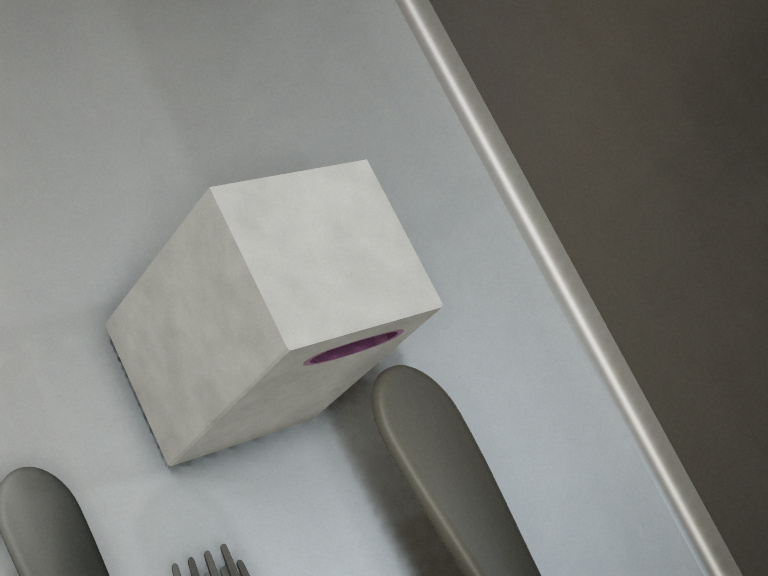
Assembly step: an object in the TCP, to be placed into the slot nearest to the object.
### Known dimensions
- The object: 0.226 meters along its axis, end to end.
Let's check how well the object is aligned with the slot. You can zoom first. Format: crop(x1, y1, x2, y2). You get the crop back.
crop(200, 196, 580, 576)
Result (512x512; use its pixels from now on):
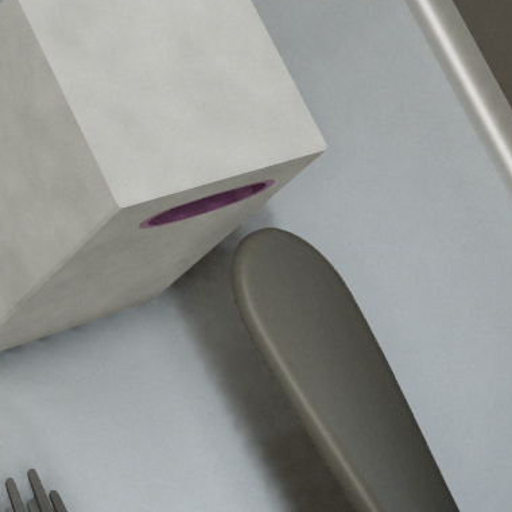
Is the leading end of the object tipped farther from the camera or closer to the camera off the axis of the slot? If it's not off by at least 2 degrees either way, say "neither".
neither
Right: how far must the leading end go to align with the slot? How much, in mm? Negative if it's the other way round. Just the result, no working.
-4.5
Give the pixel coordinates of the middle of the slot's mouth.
[207, 204]
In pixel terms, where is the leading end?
[255, 230]
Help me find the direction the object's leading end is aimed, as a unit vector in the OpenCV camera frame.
[-0.46, -0.86, 0.24]
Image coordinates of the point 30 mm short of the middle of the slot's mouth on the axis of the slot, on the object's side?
[300, 390]
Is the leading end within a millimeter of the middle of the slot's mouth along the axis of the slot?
No
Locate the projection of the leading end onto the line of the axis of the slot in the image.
[227, 244]
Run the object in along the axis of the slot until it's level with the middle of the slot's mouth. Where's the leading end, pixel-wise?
[234, 190]
